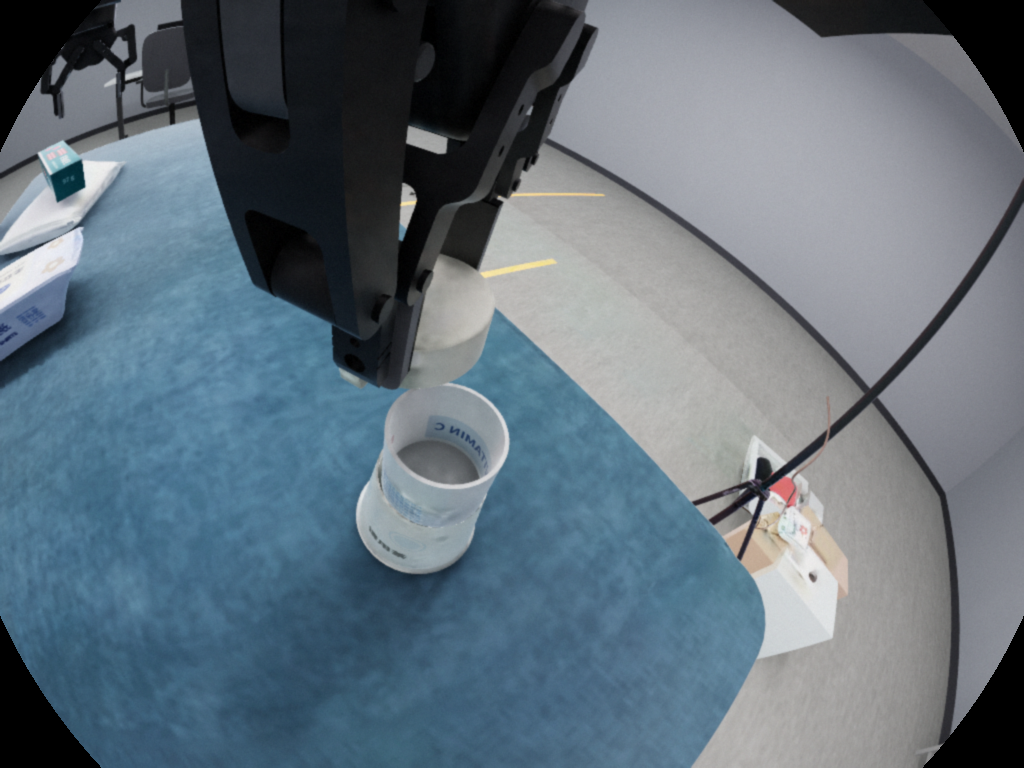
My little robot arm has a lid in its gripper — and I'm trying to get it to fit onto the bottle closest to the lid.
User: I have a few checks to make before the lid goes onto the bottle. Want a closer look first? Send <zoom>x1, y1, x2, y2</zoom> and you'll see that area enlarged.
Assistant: <zoom>240, 150, 570, 480</zoom>
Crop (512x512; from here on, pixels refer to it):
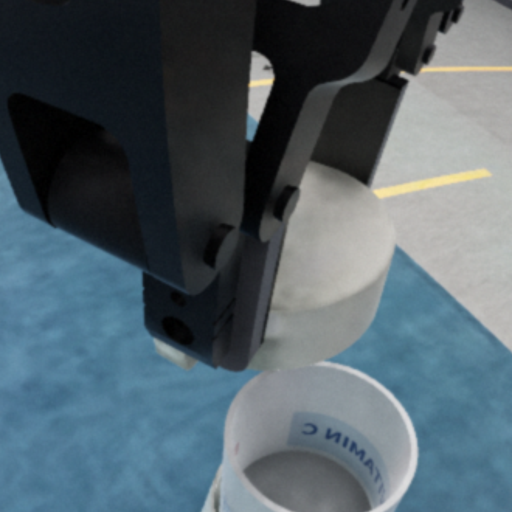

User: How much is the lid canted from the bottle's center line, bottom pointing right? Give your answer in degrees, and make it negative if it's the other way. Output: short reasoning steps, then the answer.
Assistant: Bottom at (269, 283)
10 mm back along its center line: (270, 251)
If it were straight, that would be at (274, 251)
The difference has a component of 3.7 px left
At about 4.37 px/mm, that's 3.7 / 4.37 = 0.8 mm
Its top leans asin(0.8 / 10) = 5° that way, so its bottom points right
Answer: 5

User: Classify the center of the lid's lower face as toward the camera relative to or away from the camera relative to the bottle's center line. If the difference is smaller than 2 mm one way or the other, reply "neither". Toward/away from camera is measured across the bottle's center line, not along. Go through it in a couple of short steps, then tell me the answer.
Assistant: Bottom at (269, 283), bottle at (323, 435)
Gap along the axis ≈ 24.6 mm
Pushed straight on, it lands at (258, 350)
Its miss has a component of 70.0 px away from the camera
Scale that way ≈ 3.1 px/mm
Offset = 70.0 / 3.1 = 22.6 mm
Answer: Away

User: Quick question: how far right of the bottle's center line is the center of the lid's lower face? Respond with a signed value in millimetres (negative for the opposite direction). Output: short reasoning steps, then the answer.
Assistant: Bottom at (269, 283), bottle at (323, 435)
Gap along the axis ≈ 24.6 mm
Pushed straight on, it lands at (258, 350)
Its miss has a component of 80.1 px left
Scale that way ≈ 3.9 px/mm
Offset = 80.1 / 3.9 = 20.5 mm
Answer: -20.5

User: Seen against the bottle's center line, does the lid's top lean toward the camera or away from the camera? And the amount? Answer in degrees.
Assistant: 2° toward

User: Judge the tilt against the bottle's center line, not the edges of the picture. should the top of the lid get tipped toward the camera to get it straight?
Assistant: no

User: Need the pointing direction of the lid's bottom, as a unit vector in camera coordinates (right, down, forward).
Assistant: [-0.21, 0.63, 0.75]
